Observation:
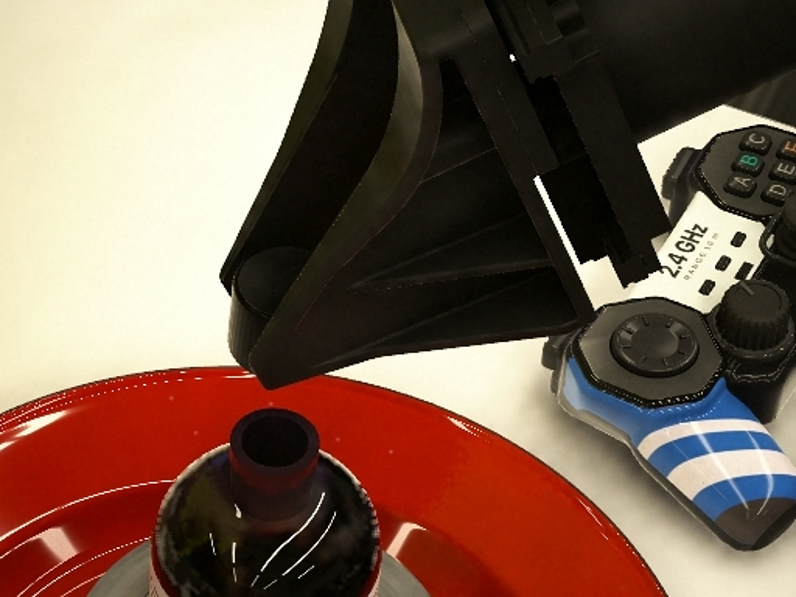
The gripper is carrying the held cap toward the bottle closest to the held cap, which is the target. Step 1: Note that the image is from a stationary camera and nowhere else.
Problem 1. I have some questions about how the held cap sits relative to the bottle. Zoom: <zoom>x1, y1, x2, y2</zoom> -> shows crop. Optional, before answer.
<zoom>150, 200, 430, 480</zoom>
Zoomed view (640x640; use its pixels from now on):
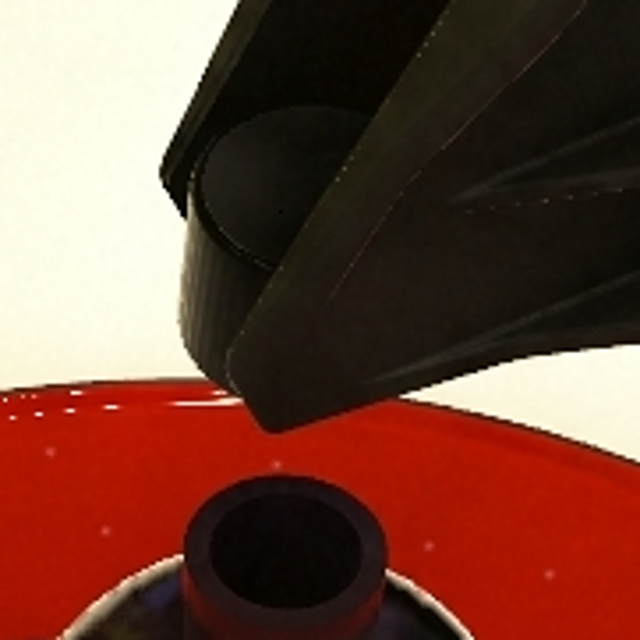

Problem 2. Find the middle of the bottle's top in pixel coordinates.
(286, 550)

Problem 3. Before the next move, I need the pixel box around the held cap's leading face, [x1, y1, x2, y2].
[176, 234, 429, 417]

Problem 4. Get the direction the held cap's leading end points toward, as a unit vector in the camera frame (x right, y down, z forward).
[-0.09, 0.71, 0.70]

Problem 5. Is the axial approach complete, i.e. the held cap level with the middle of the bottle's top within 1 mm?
no

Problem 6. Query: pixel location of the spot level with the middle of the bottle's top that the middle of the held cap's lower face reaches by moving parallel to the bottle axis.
(292, 491)

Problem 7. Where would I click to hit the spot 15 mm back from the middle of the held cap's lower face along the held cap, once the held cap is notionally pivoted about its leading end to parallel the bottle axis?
(309, 224)

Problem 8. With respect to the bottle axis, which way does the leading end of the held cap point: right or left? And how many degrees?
0.8° left

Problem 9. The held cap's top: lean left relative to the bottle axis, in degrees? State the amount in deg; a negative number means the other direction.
-0.8

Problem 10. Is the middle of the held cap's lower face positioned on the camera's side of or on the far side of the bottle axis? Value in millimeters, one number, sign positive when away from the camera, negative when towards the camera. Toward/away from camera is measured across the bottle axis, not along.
+8.6

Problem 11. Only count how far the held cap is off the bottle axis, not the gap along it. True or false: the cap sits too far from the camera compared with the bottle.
True

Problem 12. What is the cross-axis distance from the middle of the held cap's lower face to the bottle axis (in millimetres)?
8.6
